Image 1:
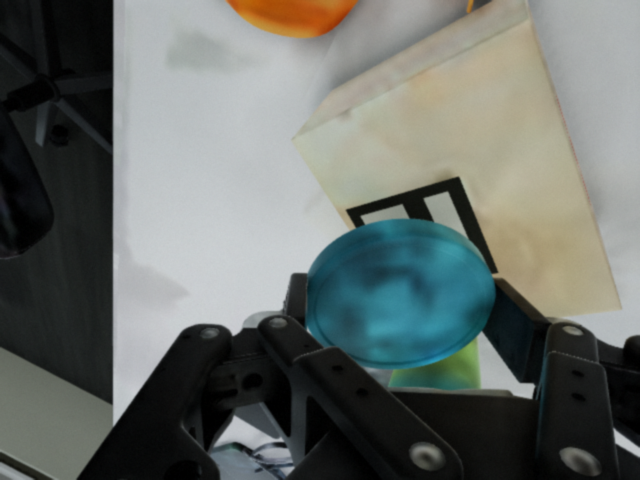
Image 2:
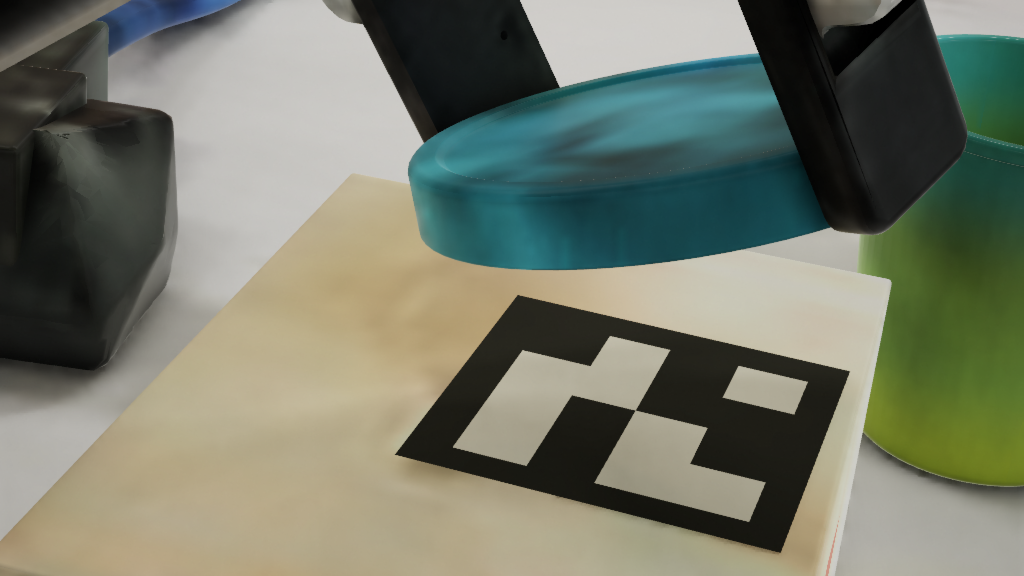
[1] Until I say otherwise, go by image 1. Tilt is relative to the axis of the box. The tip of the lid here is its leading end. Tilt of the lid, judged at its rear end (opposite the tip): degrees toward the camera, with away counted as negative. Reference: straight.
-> 4°

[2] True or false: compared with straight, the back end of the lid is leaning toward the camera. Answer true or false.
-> true

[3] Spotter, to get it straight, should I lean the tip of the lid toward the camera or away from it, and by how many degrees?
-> Toward the camera, 4°

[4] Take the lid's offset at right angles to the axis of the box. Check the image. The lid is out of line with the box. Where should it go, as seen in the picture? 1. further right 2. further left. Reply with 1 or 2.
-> 1

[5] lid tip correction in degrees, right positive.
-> 18

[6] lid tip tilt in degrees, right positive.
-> -18

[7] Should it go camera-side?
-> Yes.

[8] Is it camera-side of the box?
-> No.
